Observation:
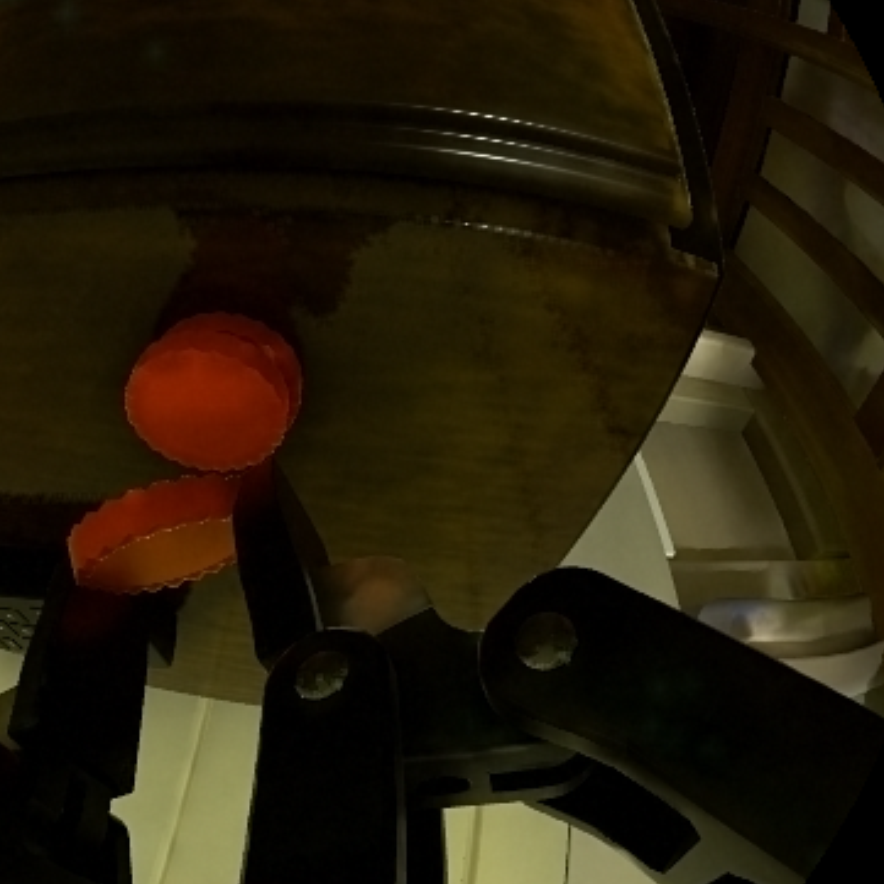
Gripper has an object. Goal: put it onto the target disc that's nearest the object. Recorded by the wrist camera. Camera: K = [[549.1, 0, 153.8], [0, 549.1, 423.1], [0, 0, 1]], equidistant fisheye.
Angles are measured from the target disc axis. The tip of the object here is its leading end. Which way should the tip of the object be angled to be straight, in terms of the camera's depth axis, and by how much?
Away from the camera, 8.5°
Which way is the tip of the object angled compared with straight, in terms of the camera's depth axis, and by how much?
Toward the camera, 8.5°
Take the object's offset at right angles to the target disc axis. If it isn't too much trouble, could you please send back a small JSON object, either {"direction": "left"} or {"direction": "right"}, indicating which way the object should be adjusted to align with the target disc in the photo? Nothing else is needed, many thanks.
{"direction": "right"}
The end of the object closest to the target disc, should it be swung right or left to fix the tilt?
It should be swung right.
